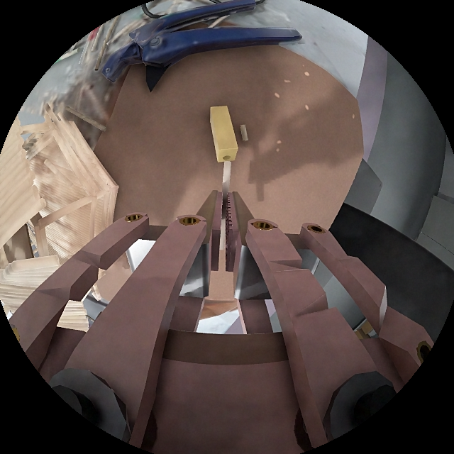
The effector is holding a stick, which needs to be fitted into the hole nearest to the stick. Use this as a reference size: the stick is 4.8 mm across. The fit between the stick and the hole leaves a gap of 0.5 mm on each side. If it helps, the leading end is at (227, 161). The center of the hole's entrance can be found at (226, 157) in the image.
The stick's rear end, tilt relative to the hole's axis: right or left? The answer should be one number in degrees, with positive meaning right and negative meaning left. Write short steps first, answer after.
Leading end at (227, 161)
50 mm back along its center line: (222, 232)
If it were straight, that would be at (241, 232)
The difference has a component of 19.6 px left
At about 1.49 px/mm, that's 19.6 / 1.49 = 13.2 mm
Its rear end leans asin(13.2 / 50) = 15° that way, so its leading end points right
Answer: -15

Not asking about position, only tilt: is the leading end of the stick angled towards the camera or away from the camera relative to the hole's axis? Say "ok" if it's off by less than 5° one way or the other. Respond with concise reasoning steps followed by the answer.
If it were straight, the stick would be seen about 63° from end-on
It's seen about 75° from end-on
Its rear end leans 75 - 63 = 12° away from the camera, so its leading end points towards the camera
Answer: towards
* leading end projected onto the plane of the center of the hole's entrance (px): (226, 157)
